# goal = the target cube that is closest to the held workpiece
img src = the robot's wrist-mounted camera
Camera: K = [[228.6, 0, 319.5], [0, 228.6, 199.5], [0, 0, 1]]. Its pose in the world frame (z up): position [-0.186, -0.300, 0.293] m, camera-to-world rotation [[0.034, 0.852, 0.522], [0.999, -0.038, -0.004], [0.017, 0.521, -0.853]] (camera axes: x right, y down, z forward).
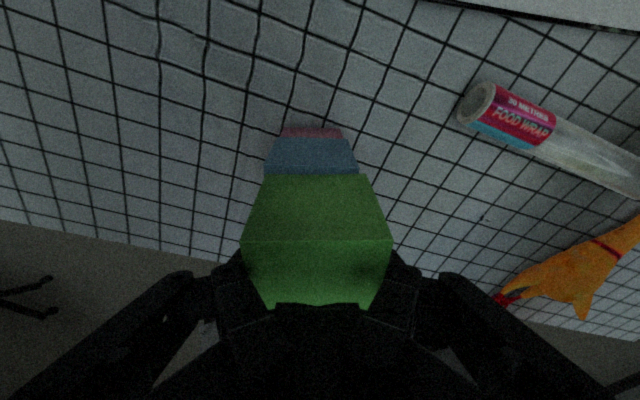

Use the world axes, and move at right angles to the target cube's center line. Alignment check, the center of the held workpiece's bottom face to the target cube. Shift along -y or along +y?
-y
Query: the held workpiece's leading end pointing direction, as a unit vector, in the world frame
[-0.02, -0.01, -1.00]
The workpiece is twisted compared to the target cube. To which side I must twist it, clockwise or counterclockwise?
Clockwise
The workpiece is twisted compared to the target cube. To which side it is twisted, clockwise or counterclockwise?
Counterclockwise
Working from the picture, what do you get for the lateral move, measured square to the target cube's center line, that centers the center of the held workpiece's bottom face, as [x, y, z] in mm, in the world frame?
[-3.5, -4.6, 0.0]
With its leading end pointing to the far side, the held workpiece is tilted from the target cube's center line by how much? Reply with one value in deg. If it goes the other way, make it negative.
-1
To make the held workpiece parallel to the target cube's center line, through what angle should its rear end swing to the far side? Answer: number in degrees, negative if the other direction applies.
-1
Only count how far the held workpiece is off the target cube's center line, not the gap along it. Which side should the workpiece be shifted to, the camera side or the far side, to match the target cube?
The camera side, 3.2 mm.
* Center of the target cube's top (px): (310, 207)
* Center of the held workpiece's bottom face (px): (316, 212)
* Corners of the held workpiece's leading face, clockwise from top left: (265, 173), (366, 172), (357, 244), (275, 245)
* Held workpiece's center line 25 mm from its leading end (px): (316, 233)
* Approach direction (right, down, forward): [-0.02, -0.52, 0.85]
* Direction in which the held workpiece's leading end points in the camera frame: [-0.02, -0.54, 0.84]
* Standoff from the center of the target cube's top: 2.1 mm
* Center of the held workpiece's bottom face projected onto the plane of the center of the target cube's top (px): (316, 211)
